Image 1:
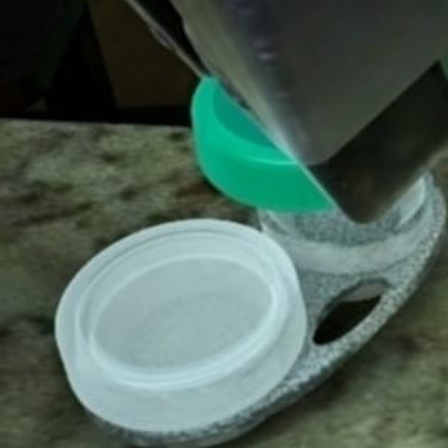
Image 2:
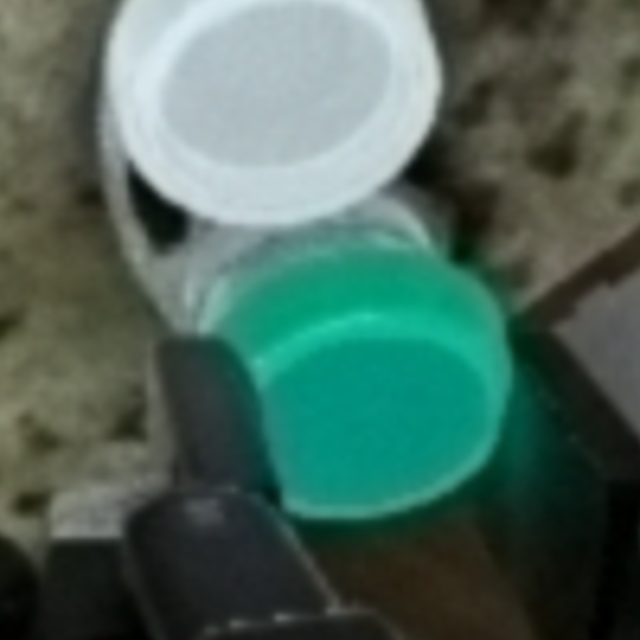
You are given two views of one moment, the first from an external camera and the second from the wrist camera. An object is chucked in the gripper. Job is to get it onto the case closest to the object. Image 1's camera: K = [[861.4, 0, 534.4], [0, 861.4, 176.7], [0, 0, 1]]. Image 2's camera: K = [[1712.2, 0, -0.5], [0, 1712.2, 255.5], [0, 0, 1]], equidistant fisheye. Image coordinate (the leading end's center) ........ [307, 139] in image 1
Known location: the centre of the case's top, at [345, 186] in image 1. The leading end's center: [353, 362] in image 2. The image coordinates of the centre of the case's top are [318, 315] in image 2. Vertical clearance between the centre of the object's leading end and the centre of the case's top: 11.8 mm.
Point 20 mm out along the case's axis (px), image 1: [336, 83]
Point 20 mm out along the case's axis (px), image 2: [353, 458]
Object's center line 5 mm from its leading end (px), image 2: [361, 398]
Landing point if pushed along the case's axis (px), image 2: [331, 280]
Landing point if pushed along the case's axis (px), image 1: [314, 198]
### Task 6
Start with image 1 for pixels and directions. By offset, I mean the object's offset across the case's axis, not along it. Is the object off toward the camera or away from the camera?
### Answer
toward the camera
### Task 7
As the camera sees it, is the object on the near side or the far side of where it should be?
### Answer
the near side
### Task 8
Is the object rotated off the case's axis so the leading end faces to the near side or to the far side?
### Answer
Far side
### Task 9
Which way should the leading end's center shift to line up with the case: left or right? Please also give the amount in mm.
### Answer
5 mm right
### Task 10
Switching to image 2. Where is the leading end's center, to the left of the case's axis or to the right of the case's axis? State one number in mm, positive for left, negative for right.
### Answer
-2
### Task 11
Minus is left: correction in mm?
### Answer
-2 mm
